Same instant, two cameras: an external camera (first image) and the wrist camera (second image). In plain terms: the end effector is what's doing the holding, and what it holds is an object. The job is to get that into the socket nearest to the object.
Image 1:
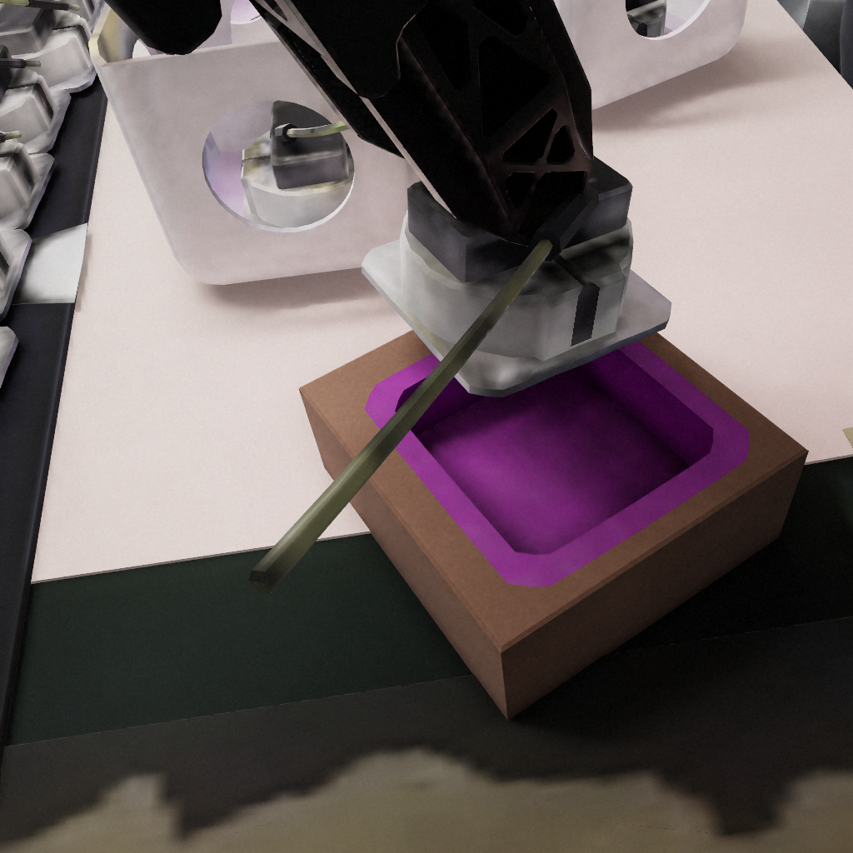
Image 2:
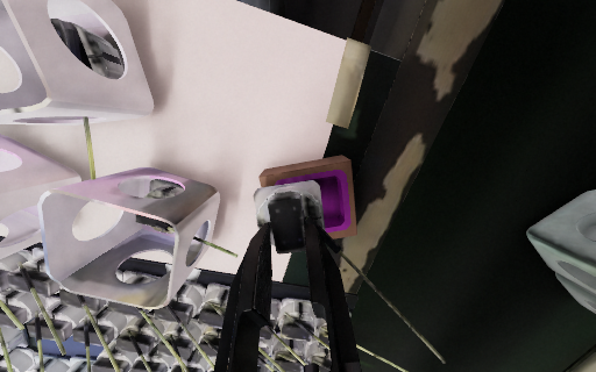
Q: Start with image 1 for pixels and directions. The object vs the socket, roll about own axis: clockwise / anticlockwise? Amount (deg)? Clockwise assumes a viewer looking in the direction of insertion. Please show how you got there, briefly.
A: Across its leading end, its midline runs from [410, 333] to [602, 261]
Matched to the socket, that would run from [412, 336] to [600, 259]
So it's rolled about 2° clockwise
Final answer: 2° clockwise
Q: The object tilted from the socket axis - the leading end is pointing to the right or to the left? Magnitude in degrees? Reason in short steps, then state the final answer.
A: Leading end at [511, 296]
10 mm back along its center line: [514, 255]
If it were straight, that would be at [509, 257]
The difference has a component of 5.3 px to the right
At about 5.06 px/mm, that's 5.3 / 5.06 = 1.0 mm
Its back end leans asin(1.0 / 10) = 6° that way, so its leading end points to the left
Final answer: 6° left
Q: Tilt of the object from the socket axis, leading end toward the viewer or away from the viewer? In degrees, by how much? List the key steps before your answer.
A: If it were straight, the object would be seen about 49° from end-on
It's seen about 53° from end-on
Its back end leans 53 - 49 = 4° away from the viewer, so its leading end points toward the viewer
Final answer: 4° toward
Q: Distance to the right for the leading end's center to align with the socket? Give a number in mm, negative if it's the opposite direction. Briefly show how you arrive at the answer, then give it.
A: Leading end at [511, 296], socket at [548, 419]
Gap along the axis ≈ 17.3 mm
Pushed straight in, it lands at [514, 355]
Its miss has a component of 32.1 px to the left
Scale that way ≈ 4.69 px/mm
Offset = 32.1 / 4.69 = 6.8 mm
Final answer: 6.8
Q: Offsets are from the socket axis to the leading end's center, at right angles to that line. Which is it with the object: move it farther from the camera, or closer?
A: Move it closer to the camera, 19.3 mm.
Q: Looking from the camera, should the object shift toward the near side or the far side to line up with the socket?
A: Near side
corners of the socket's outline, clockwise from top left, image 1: [384, 399], [563, 303], [730, 442], [528, 569]
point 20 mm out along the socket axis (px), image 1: [547, 350]
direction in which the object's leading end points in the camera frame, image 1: [0.00, 0.69, 0.72]
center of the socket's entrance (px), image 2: [313, 206]
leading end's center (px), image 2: [290, 213]
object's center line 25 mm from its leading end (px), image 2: [288, 226]
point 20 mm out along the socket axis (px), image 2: [316, 216]
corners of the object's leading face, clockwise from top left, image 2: [252, 188], [318, 178], [326, 236], [263, 244]
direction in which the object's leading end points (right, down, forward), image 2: [0.00, -0.20, 0.98]
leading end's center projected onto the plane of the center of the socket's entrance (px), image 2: [290, 204]
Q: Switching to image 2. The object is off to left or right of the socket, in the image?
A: Left
